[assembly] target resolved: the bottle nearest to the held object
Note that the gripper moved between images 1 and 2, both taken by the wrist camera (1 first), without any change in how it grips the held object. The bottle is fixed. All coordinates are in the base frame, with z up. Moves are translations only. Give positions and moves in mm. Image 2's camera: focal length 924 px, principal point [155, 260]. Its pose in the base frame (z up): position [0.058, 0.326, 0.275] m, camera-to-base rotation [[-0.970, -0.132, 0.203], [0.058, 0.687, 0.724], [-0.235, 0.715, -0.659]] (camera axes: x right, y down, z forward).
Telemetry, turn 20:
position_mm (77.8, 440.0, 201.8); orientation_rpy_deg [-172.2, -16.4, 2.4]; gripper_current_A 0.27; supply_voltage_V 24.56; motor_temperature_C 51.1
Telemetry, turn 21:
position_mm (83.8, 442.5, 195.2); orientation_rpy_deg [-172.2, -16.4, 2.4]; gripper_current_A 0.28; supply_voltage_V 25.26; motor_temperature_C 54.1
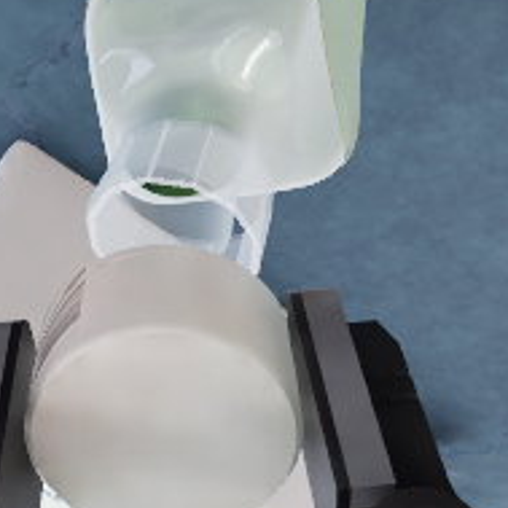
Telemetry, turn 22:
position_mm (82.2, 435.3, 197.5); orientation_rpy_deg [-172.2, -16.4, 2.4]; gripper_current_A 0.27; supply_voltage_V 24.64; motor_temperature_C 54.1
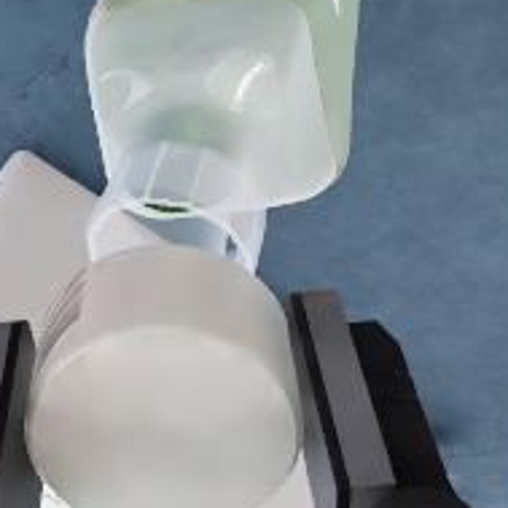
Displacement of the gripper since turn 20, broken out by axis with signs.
(4.4, -4.7, -4.3)

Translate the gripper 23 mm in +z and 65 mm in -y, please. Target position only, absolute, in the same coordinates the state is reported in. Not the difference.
(82.2, 370.3, 220.5)
